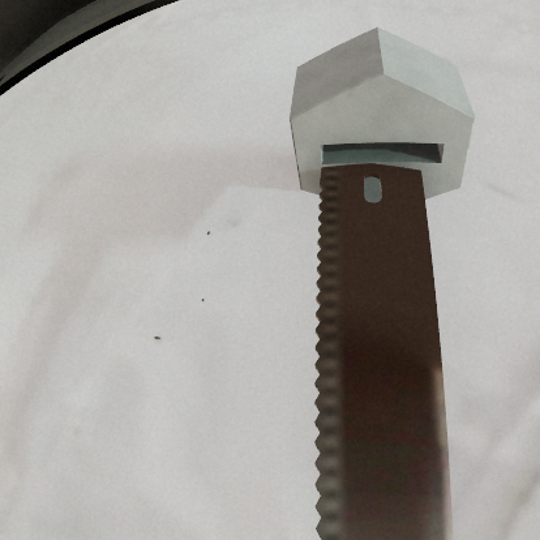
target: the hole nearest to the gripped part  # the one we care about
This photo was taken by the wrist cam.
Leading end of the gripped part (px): (371, 164)
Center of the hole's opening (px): (382, 152)
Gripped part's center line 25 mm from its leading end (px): (374, 227)
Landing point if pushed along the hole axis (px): (371, 158)
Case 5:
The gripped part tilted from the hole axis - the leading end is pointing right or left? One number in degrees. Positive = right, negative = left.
+1
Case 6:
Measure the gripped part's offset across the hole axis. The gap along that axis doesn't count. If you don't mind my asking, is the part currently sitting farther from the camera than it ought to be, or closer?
farther
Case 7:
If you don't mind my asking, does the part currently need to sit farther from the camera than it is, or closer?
closer
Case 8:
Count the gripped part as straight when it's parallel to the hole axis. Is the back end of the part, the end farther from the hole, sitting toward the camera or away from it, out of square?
Away from it
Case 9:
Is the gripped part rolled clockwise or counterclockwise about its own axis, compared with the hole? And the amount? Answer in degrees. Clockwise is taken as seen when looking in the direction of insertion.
Clockwise, 4°
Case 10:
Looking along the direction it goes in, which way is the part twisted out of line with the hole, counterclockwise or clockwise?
It's twisted 4° clockwise out of line.
